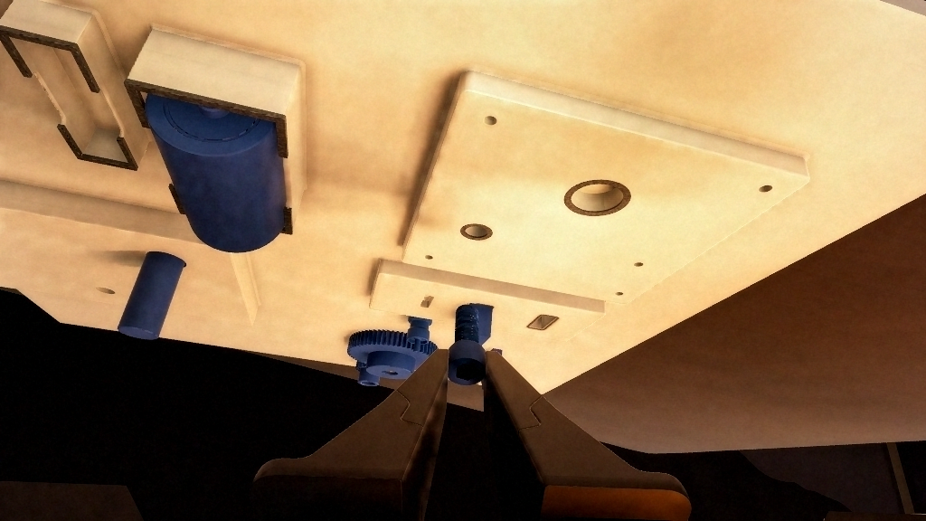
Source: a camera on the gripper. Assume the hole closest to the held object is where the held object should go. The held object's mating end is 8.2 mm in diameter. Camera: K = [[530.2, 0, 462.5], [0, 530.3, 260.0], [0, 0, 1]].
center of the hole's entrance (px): x=476, y=232
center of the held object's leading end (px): x=467, y=312
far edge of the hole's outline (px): x=475, y=237
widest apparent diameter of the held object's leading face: 23 px
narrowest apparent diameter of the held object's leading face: 17 px
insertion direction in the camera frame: [0.08, -0.89, 0.45]
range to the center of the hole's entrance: 20.6 cm
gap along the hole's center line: 34.4 mm
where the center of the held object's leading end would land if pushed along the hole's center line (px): x=474, y=228
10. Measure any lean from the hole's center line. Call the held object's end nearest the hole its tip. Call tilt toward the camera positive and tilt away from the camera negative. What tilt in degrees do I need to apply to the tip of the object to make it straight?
+27°
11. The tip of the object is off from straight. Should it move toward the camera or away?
toward
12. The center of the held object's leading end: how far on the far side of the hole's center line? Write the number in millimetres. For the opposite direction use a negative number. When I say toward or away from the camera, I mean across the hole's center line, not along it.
-2.7
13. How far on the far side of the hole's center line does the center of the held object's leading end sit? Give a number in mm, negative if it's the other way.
-2.7
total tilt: 27°
